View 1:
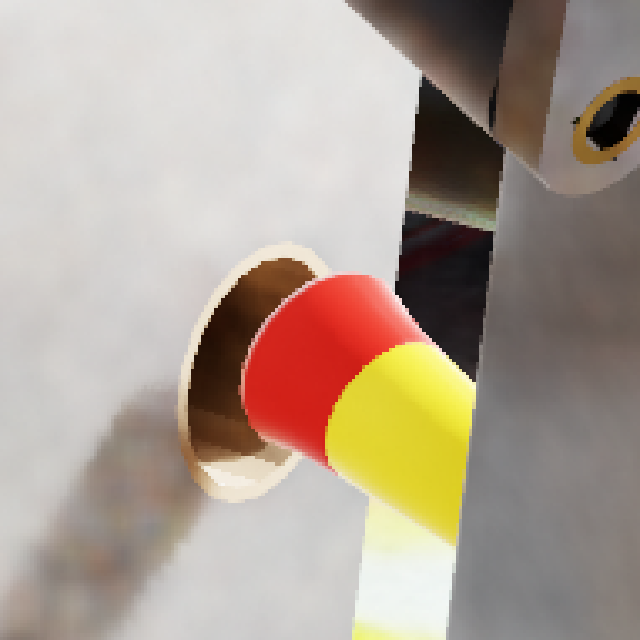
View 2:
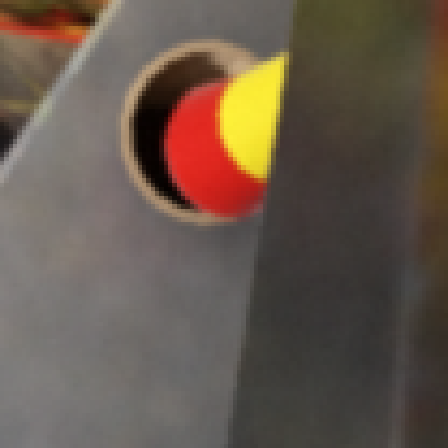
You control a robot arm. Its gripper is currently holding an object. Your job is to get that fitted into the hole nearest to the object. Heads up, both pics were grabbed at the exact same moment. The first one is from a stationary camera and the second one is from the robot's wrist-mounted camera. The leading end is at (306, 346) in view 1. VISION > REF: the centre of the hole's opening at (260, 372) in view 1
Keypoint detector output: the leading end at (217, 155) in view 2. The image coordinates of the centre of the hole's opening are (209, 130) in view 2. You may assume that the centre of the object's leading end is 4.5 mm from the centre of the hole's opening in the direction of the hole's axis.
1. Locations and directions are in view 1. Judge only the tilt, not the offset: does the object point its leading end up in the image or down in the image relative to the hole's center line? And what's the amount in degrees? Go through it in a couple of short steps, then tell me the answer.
Leading end at (306, 346)
10 mm back along its center line: (397, 419)
If it were straight, that would be at (423, 382)
The difference has a component of 43.2 px down in the image
At about 14.83 px/mm, that's 43.2 / 14.83 = 2.9 mm
Its rear end leans asin(2.9 / 10) = 17° that way, so its leading end points up in the image
Answer: up, 17°
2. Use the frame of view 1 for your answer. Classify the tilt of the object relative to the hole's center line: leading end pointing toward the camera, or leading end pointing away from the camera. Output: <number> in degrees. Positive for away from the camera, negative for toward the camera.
+6
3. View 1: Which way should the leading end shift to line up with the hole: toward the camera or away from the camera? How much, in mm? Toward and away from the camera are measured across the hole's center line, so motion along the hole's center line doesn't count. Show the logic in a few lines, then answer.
View 1: leading end at (306, 346), hole at (260, 372)
View 2: leading end at (217, 155), hole at (209, 130)
Let g be the gap along the axis, d the offset away from view 1's camera, and s the offset downward in view 1
s ≈ -2.6 mm
In view 1 it looks 2.4 mm out along the axis: 0.82 g + 0.57 d = 2.4
In view 2 it looks 2.4 mm across the axis (down is positive): -1.0 d - 0.03 s = 2.4
Solving: g = 4.5 mm, d = -2.3 mm
Answer: away, 2.3 mm
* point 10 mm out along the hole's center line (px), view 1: (376, 408)
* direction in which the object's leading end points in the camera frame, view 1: [-0.56, -0.50, 0.66]
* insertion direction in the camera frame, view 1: [-0.73, -0.25, 0.63]
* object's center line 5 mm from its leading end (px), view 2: (244, 139)
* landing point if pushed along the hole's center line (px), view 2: (205, 165)
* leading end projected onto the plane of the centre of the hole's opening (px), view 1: (253, 330)
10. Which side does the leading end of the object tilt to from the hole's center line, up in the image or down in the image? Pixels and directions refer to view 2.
down
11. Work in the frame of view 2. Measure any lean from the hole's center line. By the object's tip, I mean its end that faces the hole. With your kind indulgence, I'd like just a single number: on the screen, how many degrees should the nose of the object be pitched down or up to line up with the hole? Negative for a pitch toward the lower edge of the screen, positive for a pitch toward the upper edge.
+8°
